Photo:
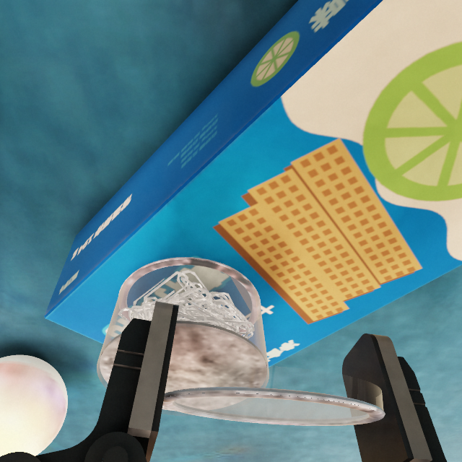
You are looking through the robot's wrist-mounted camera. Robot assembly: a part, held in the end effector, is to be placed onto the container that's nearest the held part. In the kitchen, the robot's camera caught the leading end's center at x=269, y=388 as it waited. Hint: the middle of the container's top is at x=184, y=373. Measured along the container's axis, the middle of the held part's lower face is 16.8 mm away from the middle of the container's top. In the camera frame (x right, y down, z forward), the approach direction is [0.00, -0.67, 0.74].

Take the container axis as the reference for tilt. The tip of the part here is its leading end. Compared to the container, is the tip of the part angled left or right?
Right.
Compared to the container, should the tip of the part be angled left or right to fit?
Left.
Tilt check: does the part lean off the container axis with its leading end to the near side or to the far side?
Near side
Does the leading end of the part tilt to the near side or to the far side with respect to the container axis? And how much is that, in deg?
19° to the near side
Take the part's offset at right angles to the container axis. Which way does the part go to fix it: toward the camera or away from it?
Away from the camera, 21.4 mm.
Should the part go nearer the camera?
No
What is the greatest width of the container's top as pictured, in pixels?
173
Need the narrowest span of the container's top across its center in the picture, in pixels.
90
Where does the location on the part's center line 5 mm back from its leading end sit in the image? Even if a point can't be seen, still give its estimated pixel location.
x=268, y=407
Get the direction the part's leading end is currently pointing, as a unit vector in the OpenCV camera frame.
[0.07, -0.87, 0.48]
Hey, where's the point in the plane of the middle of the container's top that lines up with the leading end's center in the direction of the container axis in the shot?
x=265, y=337
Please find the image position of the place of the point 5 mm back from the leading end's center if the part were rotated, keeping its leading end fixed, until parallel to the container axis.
x=270, y=406
